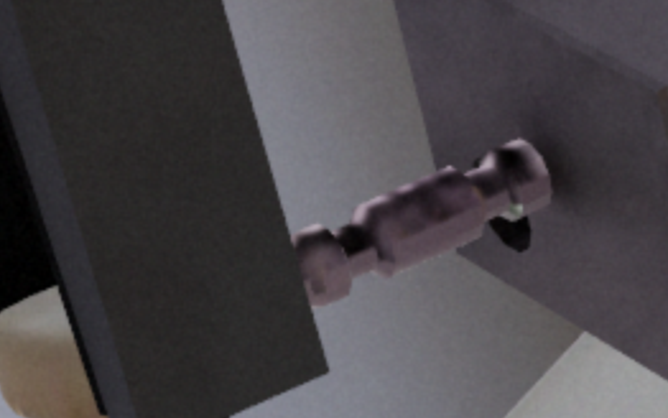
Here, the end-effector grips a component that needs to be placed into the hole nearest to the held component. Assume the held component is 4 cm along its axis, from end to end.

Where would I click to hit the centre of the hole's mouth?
[501, 204]
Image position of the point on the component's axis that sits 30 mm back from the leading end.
[153, 338]
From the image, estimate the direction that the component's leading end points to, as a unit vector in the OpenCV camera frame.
[0.80, -0.36, 0.47]
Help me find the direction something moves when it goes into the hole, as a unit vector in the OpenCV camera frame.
[0.81, -0.41, 0.41]
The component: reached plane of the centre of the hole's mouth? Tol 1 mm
yes
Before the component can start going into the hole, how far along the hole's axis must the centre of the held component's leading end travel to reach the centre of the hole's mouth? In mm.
0.6 mm
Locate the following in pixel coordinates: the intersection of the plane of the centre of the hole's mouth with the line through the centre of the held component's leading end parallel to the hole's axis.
[538, 169]
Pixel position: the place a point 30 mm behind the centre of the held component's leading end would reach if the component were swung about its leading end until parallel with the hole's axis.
[151, 360]
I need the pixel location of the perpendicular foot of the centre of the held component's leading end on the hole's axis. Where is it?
[494, 207]
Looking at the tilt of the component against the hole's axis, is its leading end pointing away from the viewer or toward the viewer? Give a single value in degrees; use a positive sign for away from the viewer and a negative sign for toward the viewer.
4
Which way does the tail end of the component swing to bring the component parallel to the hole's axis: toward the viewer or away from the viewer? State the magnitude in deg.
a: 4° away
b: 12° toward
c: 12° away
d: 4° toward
a
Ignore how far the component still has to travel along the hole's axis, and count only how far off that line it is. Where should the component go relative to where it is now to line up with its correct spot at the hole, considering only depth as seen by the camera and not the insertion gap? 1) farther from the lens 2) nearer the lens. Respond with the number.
1
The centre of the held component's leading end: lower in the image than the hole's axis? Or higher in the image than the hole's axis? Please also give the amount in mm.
higher, 1.0 mm
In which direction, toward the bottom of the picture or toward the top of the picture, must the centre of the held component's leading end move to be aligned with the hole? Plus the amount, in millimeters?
down, 1.0 mm
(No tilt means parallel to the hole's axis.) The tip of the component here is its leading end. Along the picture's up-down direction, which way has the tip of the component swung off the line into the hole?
Downward
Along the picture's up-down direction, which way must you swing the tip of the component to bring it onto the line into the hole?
Upward
